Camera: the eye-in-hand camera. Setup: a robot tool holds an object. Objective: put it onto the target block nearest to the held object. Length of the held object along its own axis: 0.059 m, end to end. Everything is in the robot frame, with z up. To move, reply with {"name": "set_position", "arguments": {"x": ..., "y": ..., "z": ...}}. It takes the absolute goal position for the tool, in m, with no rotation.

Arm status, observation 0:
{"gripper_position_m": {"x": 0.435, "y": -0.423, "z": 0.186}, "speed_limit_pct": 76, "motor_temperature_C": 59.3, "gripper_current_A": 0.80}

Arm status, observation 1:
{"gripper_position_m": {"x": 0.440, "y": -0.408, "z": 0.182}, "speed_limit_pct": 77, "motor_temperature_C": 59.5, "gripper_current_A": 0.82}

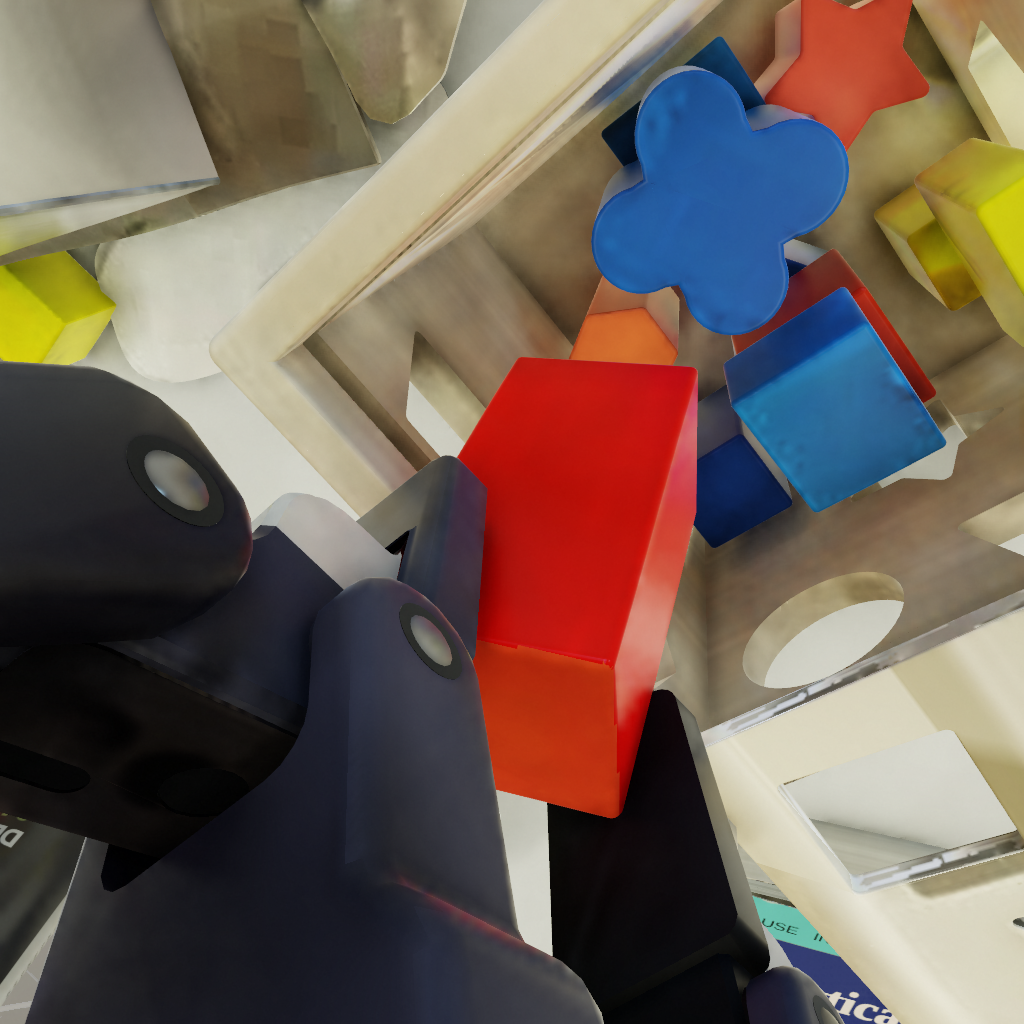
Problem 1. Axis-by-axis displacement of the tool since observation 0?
{"x": 0.005, "y": 0.015, "z": -0.004}
